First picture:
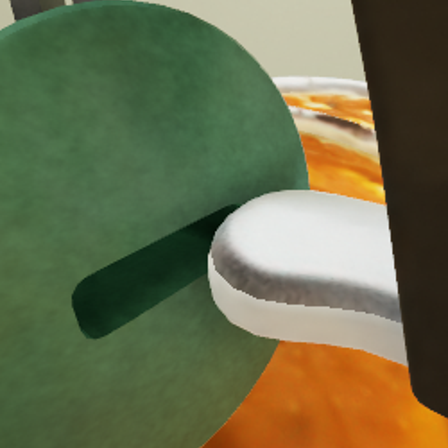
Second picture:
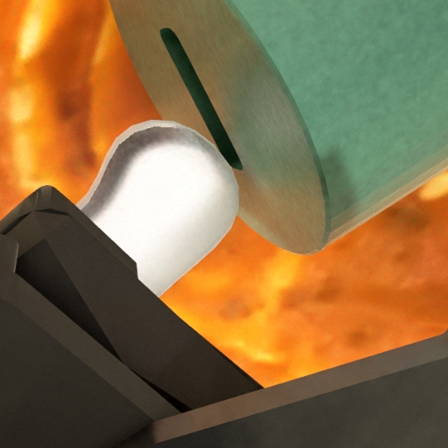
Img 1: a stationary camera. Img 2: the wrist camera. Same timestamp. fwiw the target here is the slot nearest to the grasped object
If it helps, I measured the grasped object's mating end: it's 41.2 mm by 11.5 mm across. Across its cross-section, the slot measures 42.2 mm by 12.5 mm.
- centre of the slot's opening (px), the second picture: (202, 101)
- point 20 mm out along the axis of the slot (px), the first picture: (249, 290)
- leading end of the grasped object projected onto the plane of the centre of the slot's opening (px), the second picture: (228, 146)
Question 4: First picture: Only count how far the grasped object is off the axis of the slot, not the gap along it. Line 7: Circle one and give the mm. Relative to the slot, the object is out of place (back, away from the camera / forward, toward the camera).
Back, away from the camera, 9.0 mm
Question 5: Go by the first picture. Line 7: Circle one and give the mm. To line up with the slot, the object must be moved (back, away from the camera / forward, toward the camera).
Forward, toward the camera, 9.0 mm
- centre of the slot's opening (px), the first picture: (177, 261)
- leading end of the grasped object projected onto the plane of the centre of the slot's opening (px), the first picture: (222, 224)
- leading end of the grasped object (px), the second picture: (219, 151)
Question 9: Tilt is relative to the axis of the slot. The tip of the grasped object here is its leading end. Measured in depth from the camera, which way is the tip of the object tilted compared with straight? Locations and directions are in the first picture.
Toward the camera
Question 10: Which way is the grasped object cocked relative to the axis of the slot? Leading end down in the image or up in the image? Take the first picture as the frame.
up
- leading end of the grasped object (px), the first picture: (231, 227)
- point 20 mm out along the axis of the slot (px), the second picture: (137, 143)
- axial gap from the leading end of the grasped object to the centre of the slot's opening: 0.0027 m
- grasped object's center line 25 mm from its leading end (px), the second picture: (145, 211)
